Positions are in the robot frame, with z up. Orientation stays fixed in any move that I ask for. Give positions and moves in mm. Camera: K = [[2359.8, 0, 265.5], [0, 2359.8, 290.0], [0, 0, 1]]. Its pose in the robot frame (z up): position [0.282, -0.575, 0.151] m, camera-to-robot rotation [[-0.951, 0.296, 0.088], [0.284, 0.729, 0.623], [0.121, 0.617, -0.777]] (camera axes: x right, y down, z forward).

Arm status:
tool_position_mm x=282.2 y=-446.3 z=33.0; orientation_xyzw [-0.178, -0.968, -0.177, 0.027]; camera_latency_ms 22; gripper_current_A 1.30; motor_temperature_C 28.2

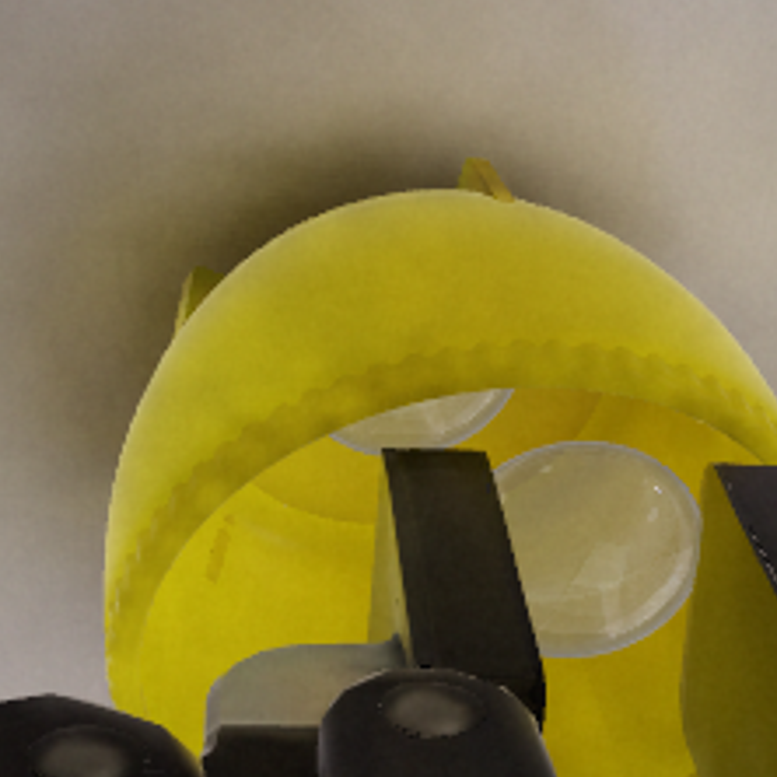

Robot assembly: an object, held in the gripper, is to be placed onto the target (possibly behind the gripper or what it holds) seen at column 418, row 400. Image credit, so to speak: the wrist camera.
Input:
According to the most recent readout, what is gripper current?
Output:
1.30 A
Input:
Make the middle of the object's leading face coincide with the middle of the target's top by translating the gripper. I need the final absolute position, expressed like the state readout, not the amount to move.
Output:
x=291.1 y=-438.7 z=6.6
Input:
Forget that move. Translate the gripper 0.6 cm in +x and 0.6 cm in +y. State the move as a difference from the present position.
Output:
x=6.0 y=6.0 z=0.0
